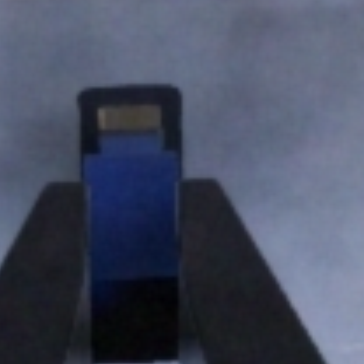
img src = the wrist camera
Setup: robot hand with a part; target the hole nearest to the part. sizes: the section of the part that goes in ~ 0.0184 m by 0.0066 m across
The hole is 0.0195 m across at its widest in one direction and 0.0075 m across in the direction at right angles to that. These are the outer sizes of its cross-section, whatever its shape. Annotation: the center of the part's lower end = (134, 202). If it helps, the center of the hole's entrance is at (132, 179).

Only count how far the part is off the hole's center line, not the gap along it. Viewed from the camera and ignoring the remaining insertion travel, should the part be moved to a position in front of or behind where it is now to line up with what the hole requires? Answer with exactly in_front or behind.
behind

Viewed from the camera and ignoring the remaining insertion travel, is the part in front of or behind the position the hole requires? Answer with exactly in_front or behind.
in_front

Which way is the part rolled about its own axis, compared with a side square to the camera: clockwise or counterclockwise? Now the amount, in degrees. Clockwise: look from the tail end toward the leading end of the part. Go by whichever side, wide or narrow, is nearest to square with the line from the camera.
Counterclockwise, 2°

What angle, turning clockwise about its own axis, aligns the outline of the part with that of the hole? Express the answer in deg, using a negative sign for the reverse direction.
1

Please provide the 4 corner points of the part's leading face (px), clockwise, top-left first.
(100, 129), (160, 126), (166, 272), (109, 275)

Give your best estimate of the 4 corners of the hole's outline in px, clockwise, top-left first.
(98, 106), (161, 104), (166, 249), (105, 251)

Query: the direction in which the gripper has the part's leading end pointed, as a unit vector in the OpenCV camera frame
[-0.05, -0.42, 0.91]

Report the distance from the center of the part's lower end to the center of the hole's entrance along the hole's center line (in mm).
11.9 mm

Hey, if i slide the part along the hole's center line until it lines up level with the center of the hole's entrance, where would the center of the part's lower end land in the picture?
(134, 158)

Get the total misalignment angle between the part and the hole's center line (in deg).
1°
